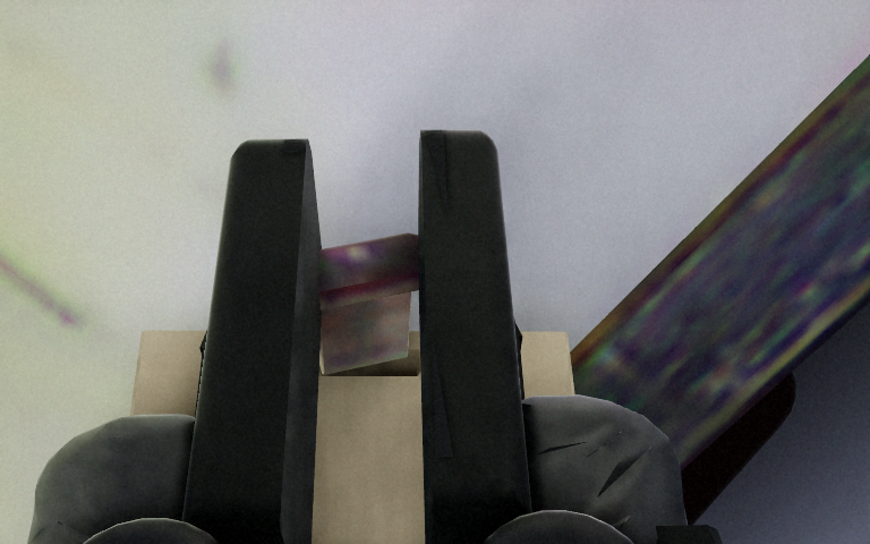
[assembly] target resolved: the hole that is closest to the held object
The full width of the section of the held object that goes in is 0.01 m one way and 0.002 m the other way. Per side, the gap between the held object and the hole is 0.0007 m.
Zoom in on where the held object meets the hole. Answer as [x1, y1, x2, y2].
[290, 220, 470, 400]
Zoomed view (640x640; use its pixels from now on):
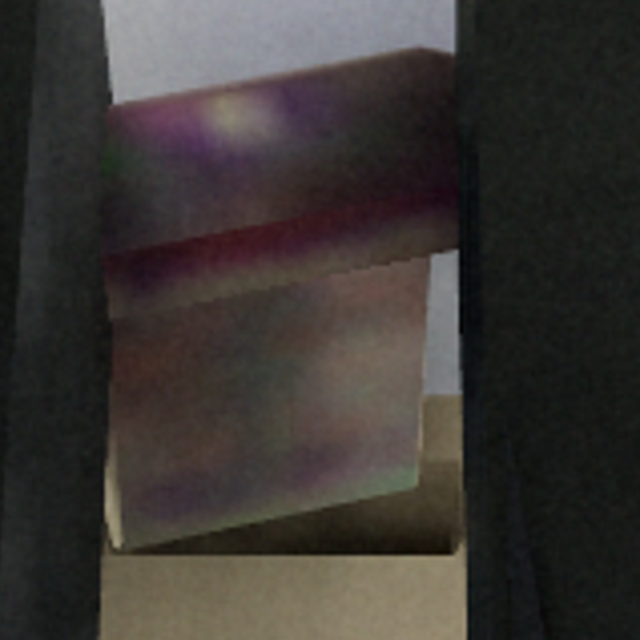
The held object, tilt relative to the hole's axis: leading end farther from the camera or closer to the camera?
Closer
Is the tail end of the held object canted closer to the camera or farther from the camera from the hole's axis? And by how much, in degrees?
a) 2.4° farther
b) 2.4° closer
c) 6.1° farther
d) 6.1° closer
a
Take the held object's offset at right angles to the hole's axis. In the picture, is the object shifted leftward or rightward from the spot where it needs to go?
It's shifted leftward.
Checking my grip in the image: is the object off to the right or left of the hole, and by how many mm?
Left, 1 mm
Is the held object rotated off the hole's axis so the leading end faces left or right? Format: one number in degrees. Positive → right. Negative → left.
0.8
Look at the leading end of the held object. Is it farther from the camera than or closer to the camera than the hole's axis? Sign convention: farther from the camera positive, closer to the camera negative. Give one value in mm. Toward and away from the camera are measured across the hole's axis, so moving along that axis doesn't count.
0
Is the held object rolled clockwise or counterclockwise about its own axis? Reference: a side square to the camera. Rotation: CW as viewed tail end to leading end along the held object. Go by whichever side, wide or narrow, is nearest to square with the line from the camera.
Counterclockwise
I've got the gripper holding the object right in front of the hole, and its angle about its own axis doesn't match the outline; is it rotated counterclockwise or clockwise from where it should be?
It's rotated 13.7° counterclockwise from where it should be.
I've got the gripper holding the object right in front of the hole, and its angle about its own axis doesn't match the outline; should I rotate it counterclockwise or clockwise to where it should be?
Rotate it 13.7° clockwise.
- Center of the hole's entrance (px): [284, 507]
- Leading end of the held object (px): [263, 498]
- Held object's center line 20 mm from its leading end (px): [259, 128]
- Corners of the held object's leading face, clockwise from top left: [103, 504], [406, 440], [421, 491], [116, 557]
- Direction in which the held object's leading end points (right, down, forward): [-0.05, 0.58, 0.81]
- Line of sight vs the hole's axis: 28.1°
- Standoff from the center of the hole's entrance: 1 mm
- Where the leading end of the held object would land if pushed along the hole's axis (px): [262, 512]
